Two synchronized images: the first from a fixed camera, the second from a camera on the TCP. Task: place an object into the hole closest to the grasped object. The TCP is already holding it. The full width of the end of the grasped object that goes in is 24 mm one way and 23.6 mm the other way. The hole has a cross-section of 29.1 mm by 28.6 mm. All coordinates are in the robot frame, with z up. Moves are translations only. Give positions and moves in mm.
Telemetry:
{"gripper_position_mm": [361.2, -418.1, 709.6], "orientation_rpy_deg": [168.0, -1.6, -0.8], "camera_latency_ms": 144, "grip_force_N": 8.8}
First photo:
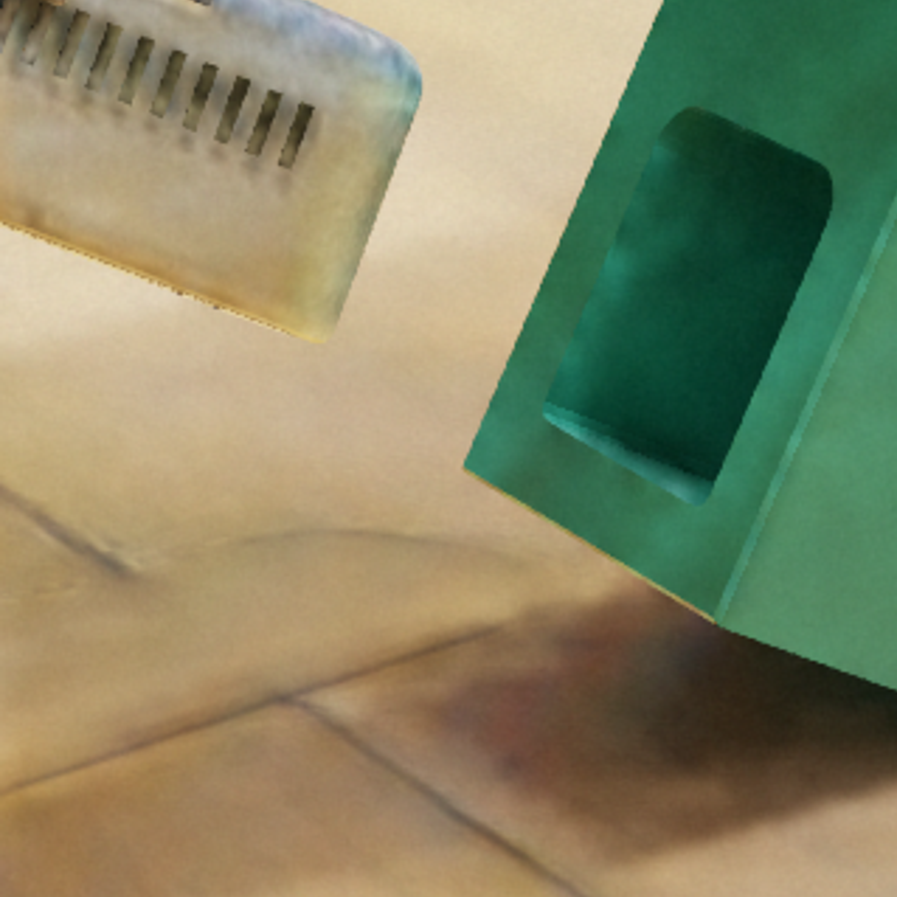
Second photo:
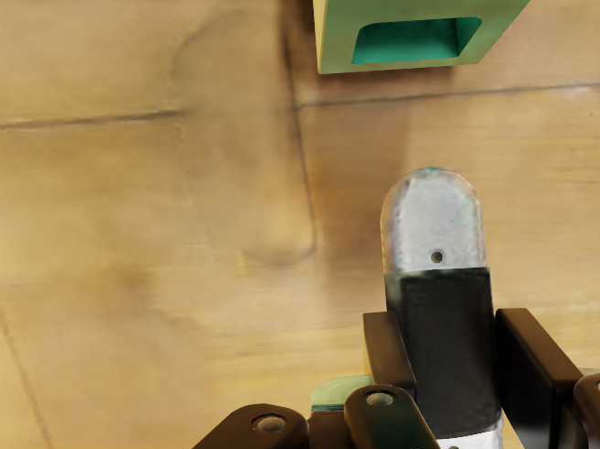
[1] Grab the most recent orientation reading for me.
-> [168.0, -1.6, -0.8]

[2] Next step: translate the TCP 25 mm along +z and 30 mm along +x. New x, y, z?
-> [391.2, -418.1, 734.6]
